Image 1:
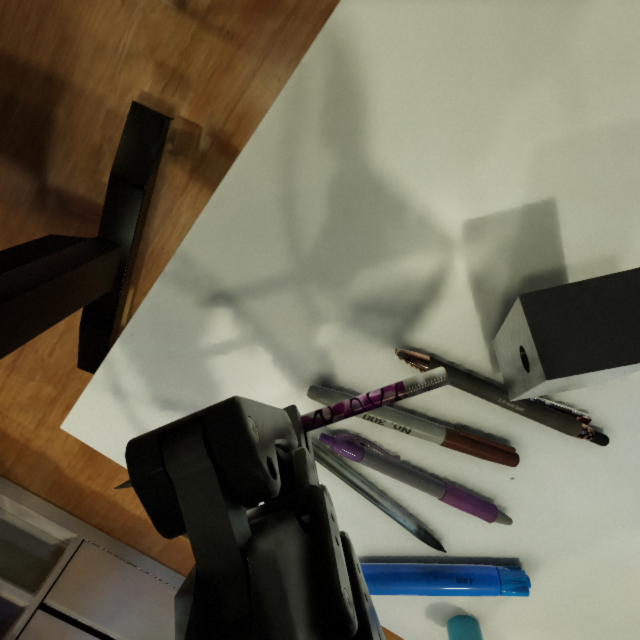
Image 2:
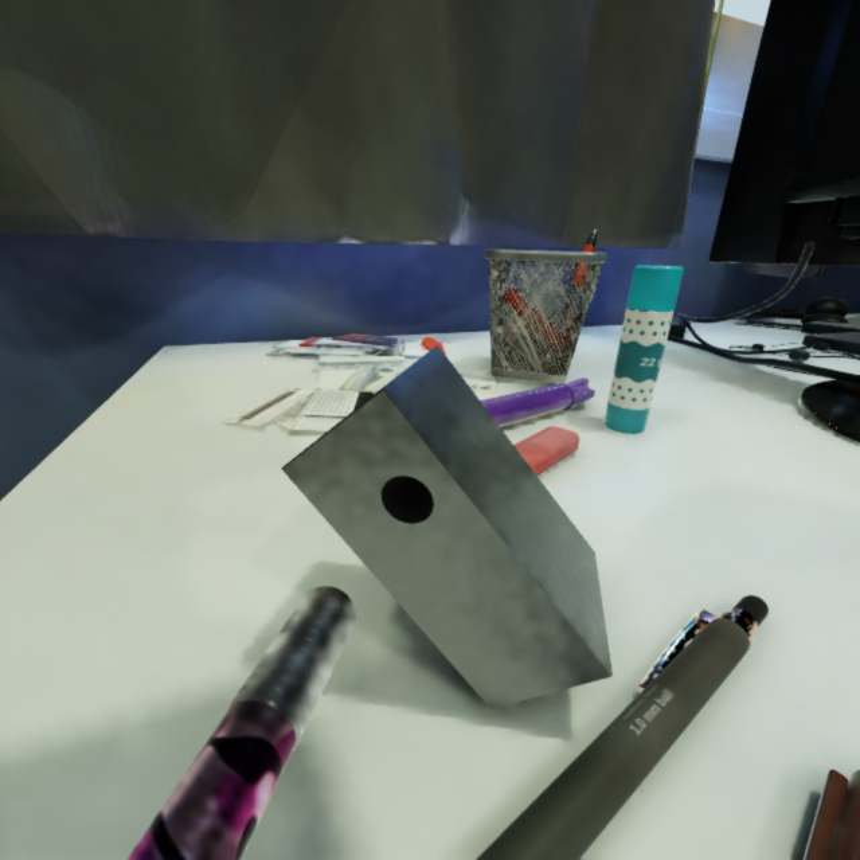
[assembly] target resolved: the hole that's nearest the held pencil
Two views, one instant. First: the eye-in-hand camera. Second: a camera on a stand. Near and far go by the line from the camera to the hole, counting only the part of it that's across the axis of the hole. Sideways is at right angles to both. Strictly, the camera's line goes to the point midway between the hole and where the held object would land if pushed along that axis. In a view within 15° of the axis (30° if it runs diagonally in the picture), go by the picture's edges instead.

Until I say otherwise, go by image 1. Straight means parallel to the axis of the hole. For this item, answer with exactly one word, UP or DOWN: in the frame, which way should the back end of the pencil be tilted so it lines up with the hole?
UP
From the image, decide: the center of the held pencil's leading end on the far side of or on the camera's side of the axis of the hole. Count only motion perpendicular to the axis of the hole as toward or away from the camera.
Camera's side
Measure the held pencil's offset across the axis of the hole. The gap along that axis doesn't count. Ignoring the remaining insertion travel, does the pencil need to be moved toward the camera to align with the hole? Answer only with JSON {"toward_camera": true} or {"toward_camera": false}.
{"toward_camera": false}
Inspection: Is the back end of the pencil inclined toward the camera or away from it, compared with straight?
The back end is inclined 2° toward the camera.
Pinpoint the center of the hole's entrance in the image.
(524, 359)
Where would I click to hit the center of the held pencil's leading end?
(446, 374)
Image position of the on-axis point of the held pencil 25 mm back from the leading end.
(391, 393)
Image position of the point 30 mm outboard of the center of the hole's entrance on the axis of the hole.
(452, 373)
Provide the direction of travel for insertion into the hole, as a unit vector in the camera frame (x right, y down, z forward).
[0.96, -0.23, -0.19]
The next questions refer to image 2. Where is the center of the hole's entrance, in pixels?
(407, 500)
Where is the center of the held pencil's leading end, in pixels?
(331, 606)
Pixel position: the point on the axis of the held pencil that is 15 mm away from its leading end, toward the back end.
(277, 699)
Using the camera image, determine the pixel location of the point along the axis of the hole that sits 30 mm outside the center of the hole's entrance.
(345, 604)
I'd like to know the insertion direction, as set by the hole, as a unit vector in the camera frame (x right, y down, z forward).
[0.26, -0.37, 0.89]
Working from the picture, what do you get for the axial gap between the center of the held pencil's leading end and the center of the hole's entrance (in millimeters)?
32
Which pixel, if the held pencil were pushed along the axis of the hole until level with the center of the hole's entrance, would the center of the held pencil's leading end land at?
(402, 492)
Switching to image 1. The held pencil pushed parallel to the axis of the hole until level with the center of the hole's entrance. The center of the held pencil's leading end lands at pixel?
(525, 359)
